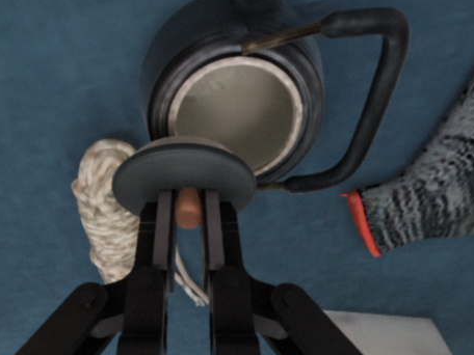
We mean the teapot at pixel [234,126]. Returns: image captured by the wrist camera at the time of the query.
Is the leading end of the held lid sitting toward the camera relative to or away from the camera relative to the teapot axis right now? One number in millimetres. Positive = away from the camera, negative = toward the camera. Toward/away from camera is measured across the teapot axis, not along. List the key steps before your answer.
Leading end at (184, 170), teapot at (234, 126)
Gap along the axis ≈ 13.5 mm
Pushed straight in, it lands at (184, 155)
Its miss has a component of 22.7 px away from the camera
Scale that way ≈ 1.93 px/mm
Offset = 22.7 / 1.93 = 11.8 mm
=> +11.8
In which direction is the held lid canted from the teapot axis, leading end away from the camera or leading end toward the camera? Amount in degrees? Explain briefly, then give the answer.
If it were straight, the held lid would be seen about 33° from end-on
It's seen about 55° from end-on
Its rear end leans 55 - 33 = 22° away from the camera, so its leading end points toward the camera
=> 22° toward
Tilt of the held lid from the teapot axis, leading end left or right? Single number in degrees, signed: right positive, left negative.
+3
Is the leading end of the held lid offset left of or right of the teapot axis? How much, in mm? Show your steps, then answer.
Leading end at (184, 170), teapot at (234, 126)
Gap along the axis ≈ 13.5 mm
Pushed straight in, it lands at (184, 155)
Its miss has a component of 52.5 px left
Scale that way ≈ 2.18 px/mm
Offset = 52.5 / 2.18 = 24.1 mm
=> 24.1 mm left
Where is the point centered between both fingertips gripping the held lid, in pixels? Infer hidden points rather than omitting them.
(188, 215)
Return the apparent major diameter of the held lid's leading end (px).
109
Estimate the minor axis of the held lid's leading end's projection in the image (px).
63
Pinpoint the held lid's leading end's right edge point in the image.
(238, 167)
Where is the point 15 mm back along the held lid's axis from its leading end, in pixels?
(183, 199)
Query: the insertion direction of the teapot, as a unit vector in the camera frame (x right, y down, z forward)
[0.02, -0.65, 0.76]
